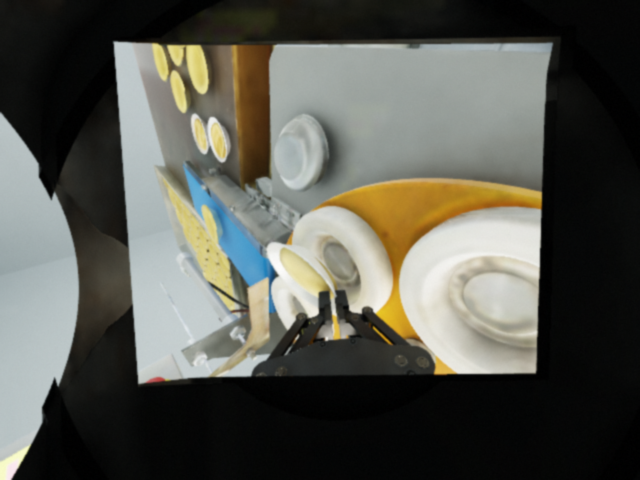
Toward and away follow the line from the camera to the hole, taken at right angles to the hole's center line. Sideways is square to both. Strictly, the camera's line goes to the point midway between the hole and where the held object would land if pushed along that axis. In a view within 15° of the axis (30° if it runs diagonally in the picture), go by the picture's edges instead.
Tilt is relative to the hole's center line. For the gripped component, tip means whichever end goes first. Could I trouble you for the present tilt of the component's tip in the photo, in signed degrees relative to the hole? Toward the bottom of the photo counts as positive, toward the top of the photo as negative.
-17°
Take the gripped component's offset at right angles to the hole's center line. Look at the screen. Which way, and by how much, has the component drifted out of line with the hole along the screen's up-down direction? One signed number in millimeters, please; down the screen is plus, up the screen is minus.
-9.6 mm
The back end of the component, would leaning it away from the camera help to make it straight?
No
